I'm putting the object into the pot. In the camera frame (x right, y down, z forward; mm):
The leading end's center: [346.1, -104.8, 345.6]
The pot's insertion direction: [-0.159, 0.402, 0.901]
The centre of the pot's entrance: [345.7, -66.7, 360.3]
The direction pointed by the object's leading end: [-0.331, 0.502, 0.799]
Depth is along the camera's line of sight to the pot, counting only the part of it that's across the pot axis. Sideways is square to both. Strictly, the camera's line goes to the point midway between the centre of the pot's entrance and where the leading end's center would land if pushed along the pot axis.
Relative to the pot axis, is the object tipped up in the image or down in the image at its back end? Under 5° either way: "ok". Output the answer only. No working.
ok
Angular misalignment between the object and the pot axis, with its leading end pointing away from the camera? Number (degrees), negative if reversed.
-13
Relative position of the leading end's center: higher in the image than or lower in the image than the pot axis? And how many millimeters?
Higher, 27 mm
